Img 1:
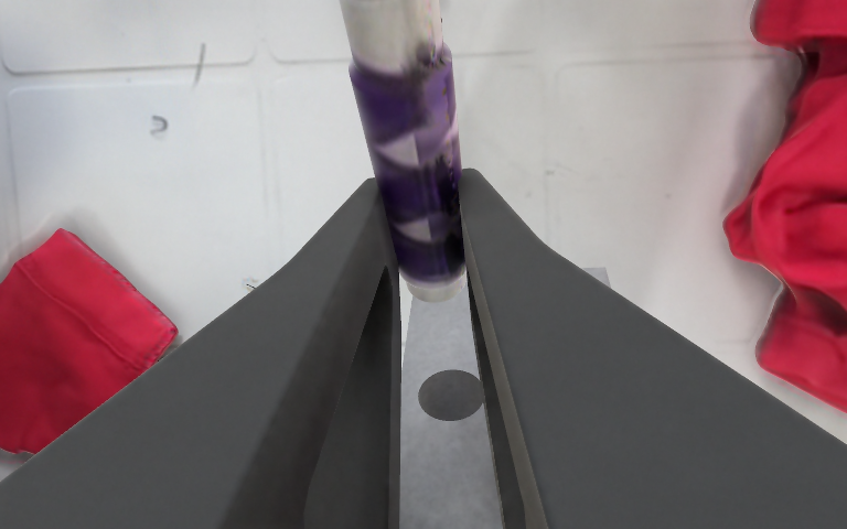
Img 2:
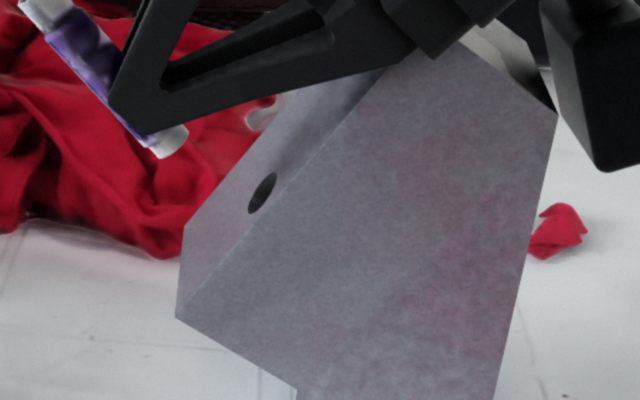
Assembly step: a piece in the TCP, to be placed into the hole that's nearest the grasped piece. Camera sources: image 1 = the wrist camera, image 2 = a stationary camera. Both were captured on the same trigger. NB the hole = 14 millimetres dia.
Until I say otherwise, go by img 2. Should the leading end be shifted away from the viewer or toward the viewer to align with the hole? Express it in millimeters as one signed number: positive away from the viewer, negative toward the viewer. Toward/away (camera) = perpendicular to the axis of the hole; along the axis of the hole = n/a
-0.3

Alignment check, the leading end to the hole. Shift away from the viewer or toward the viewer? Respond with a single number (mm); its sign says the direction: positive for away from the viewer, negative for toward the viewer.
-0.3

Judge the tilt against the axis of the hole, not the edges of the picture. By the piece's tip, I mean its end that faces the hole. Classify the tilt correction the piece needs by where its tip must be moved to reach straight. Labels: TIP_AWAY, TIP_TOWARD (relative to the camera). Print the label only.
TIP_TOWARD

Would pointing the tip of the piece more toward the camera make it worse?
No

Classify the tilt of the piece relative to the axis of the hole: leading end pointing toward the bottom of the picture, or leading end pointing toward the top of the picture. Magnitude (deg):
Down, 14°

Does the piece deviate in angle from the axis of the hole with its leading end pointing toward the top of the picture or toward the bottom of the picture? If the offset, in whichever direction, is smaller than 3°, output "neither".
Down
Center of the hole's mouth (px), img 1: (451, 394)
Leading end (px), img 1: (436, 278)
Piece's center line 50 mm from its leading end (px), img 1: (393, 25)
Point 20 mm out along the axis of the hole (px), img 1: (443, 323)
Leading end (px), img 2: (173, 144)
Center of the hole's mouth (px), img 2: (262, 192)
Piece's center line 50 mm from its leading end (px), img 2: (51, 10)
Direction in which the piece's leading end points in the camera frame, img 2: [0.59, 0.69, 0.42]
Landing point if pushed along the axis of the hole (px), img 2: (258, 199)
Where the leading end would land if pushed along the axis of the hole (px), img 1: (448, 386)
